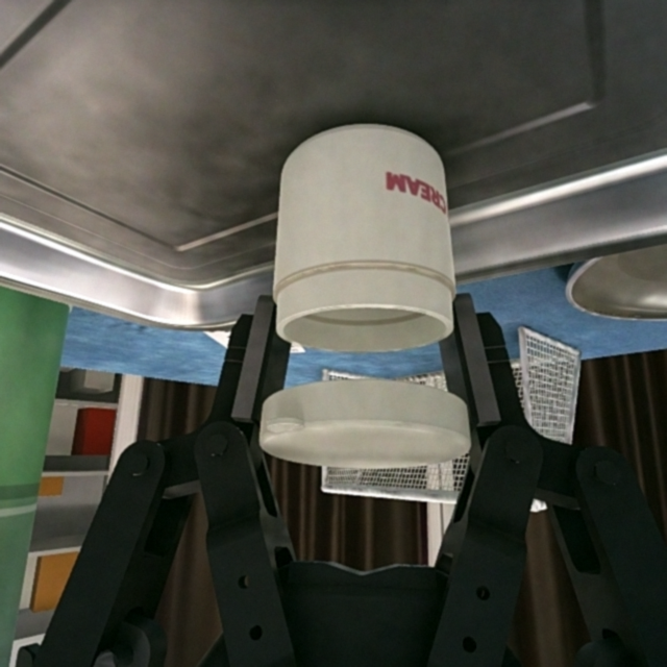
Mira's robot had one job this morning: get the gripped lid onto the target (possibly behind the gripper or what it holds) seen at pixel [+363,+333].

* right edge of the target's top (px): [452, 332]
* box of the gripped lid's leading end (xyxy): [262, 378, 466, 435]
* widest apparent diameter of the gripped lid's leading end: 204 px
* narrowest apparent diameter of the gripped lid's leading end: 57 px
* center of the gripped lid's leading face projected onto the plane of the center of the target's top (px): [362, 341]
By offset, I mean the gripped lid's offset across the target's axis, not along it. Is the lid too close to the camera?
No.
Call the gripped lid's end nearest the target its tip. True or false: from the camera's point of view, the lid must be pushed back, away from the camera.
False
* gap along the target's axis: 19.5 mm
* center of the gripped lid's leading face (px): [363, 412]
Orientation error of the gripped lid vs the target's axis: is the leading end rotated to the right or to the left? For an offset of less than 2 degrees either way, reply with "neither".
neither
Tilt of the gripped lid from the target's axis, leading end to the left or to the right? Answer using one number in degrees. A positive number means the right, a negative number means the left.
1
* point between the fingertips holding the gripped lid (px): [363, 317]
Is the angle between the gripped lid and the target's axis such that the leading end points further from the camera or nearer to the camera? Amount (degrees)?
10 degrees further
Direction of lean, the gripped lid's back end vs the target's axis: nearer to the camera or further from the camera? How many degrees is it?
10 degrees nearer
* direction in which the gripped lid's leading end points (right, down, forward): [0.03, -0.90, 0.43]
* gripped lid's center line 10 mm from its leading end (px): [363, 450]
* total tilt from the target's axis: 10 degrees
